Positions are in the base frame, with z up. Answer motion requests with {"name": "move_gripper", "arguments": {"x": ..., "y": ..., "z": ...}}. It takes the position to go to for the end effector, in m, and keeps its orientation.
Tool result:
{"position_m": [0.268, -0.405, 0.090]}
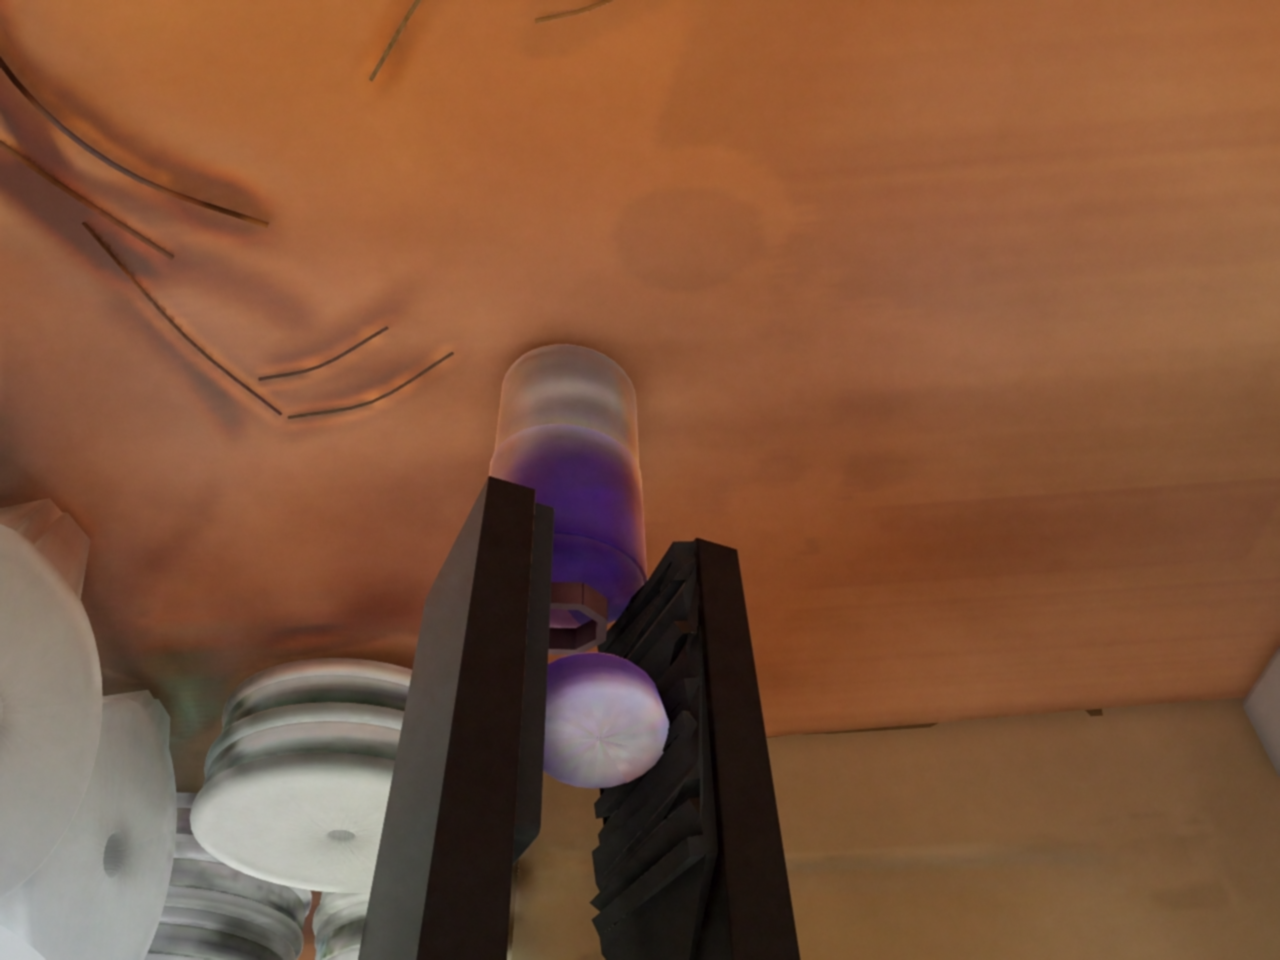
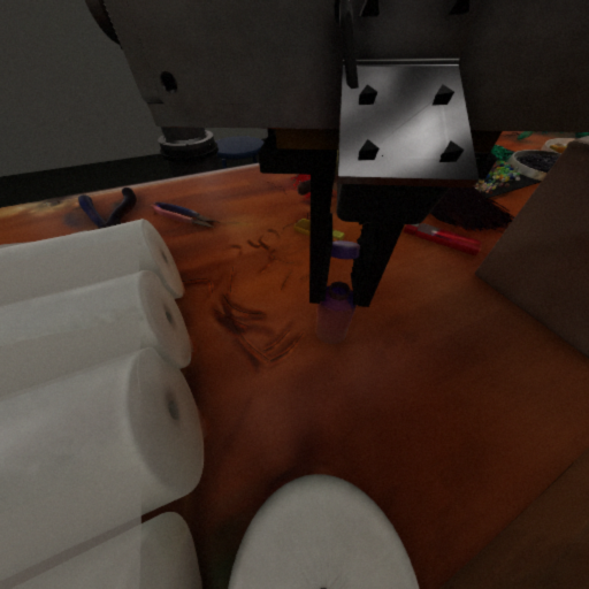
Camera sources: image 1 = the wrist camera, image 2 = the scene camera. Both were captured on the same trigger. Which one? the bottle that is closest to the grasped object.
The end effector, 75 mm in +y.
{"name": "move_gripper", "arguments": {"x": 0.268, "y": -0.330, "z": 0.090}}

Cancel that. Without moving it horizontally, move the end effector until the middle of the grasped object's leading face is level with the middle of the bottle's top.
{"name": "move_gripper", "arguments": {"x": 0.268, "y": -0.405, "z": 0.072}}
